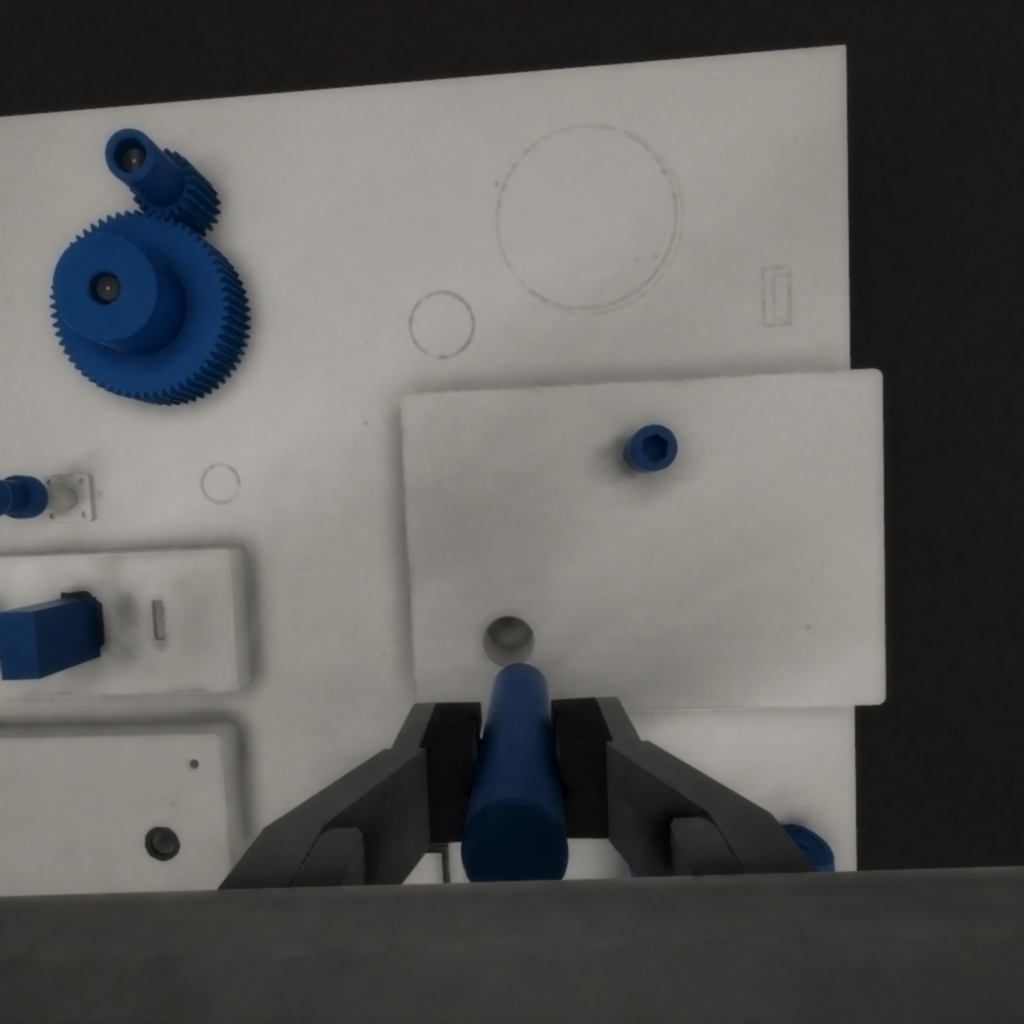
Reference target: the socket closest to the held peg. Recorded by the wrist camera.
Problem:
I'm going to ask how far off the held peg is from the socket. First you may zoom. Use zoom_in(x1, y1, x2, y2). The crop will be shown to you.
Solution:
zoom_in(360, 550, 740, 930)
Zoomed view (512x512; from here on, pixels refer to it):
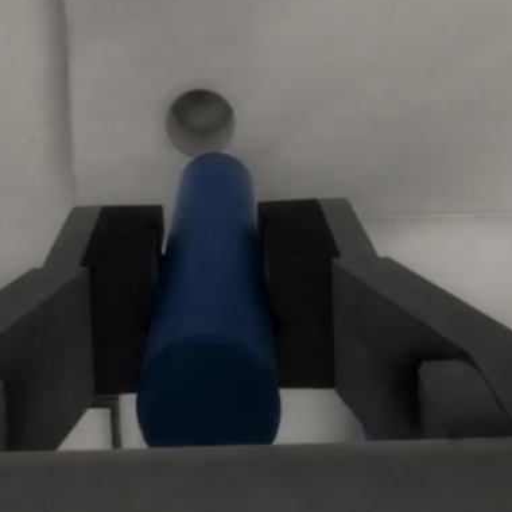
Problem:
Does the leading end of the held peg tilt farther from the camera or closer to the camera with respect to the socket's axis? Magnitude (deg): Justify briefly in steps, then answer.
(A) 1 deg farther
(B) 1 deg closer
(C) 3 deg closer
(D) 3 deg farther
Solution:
If it were straight, the held peg would be seen about 28° from end-on
It's seen about 25° from end-on
Its rear end leans 28 - 25 = 3° closer to the camera, so its leading end points farther from the camera
So: D
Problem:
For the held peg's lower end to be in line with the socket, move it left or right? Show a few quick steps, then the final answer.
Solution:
Leading end at (215, 189), socket at (200, 124)
Gap along the axis ≈ 14.8 mm
Pushed straight in, it lands at (216, 157)
Its miss has a component of 18.2 px right
Scale that way ≈ 4.14 px/mm
Offset = 18.2 / 4.14 = 4.4 mm
So: left
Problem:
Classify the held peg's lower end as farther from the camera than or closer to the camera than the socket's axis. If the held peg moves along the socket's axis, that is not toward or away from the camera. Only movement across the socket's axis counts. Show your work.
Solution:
Leading end at (215, 189), socket at (200, 124)
Gap along the axis ≈ 14.8 mm
Pushed straight in, it lands at (216, 157)
Its miss has a component of 32.1 px farther from the camera
Scale that way ≈ 4.08 px/mm
Offset = 32.1 / 4.08 = 7.9 mm
So: farther
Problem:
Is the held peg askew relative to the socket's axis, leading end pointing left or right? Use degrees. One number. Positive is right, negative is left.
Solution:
0
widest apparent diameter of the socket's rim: 70 px
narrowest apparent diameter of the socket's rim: 67 px
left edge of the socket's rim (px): (165, 121)
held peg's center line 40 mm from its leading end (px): (211, 337)
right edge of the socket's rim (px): (235, 126)
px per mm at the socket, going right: 4.1
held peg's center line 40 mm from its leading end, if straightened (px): (212, 351)
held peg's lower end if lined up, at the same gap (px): (197, 151)
